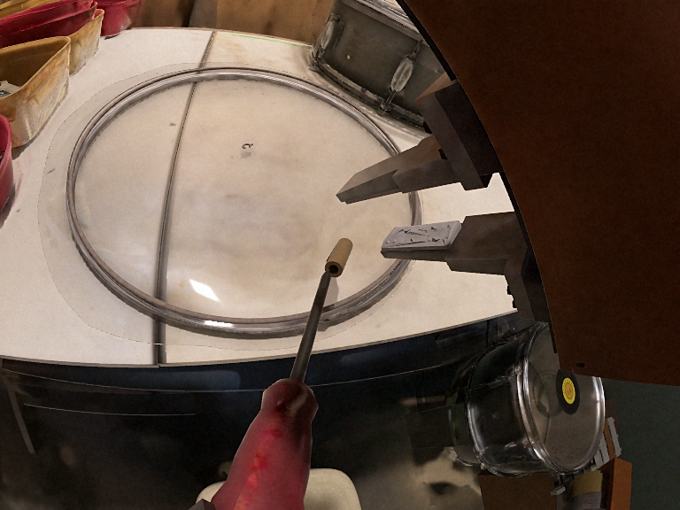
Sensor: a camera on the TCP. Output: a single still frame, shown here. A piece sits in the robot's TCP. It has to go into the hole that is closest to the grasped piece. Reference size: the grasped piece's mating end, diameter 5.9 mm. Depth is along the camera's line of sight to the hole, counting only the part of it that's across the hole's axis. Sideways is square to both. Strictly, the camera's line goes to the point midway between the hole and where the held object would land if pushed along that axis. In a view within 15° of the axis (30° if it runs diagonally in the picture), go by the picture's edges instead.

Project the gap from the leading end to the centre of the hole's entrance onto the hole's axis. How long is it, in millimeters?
3 mm
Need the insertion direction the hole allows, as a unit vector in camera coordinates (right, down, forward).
[0.20, -0.43, 0.88]
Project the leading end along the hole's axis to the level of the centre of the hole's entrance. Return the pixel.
[329, 268]
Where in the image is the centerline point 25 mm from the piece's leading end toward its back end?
[321, 292]
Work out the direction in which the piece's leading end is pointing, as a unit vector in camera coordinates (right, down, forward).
[0.12, -0.49, 0.87]
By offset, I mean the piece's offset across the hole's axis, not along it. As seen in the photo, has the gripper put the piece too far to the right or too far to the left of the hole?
It has put it too far to the left.
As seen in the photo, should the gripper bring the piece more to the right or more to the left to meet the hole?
It should bring it more to the right.
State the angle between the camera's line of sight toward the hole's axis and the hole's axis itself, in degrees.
31.3
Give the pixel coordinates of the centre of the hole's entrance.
[333, 269]
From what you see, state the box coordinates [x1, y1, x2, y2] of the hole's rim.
[328, 265, 338, 274]
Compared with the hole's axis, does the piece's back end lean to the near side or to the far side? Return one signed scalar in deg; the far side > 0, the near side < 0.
1.3
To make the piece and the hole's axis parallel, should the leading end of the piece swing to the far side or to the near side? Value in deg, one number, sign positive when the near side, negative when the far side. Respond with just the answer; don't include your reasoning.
-1.3
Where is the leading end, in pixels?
[328, 269]
